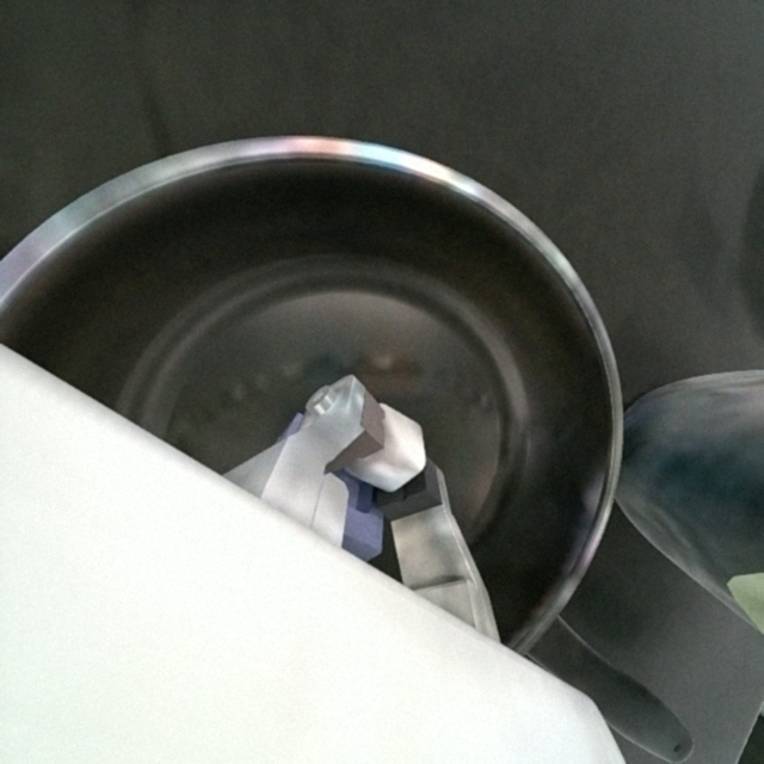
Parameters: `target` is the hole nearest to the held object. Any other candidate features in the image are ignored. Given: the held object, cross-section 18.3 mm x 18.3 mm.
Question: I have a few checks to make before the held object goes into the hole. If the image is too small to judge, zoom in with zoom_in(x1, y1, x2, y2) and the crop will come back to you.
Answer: zoom_in(260, 390, 420, 550)
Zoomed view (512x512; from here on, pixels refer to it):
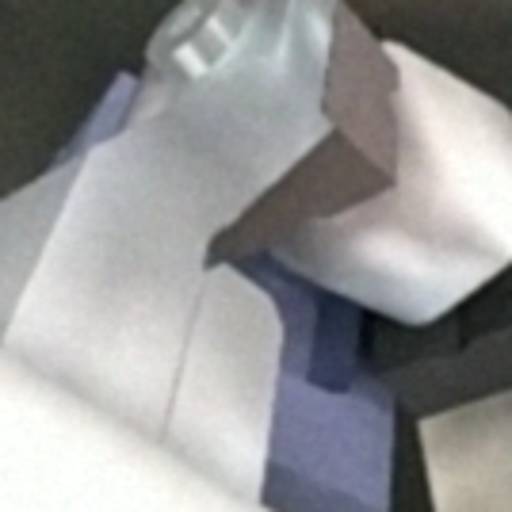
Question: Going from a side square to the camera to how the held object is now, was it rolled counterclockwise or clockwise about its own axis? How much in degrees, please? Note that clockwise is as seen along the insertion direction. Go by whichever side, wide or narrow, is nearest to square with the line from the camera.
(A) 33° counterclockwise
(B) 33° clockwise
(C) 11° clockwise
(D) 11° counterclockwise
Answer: A
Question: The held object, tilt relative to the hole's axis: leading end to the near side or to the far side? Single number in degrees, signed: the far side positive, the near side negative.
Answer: 2
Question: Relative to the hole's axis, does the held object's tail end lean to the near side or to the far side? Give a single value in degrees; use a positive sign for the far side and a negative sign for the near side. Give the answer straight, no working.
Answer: -2
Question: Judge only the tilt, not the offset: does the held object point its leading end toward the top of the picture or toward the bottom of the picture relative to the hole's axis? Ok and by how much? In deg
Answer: up, 1°
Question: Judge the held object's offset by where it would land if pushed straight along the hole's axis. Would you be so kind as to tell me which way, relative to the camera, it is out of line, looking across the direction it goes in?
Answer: Toward the camera
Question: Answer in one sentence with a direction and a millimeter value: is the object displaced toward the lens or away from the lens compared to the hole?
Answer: It is displaced 2 mm toward the lens.
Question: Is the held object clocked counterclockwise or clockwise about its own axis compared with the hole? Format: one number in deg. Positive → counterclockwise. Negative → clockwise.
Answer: 3
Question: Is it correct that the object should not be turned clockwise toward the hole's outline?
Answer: No
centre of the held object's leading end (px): (345, 229)
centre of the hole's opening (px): (290, 287)
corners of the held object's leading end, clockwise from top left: (283, 131), (416, 199), (414, 337), (256, 266)
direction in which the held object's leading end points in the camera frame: [-0.58, 0.66, 0.48]
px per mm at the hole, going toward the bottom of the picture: 9.2
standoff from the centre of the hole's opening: 13 mm
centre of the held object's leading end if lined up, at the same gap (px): (359, 222)
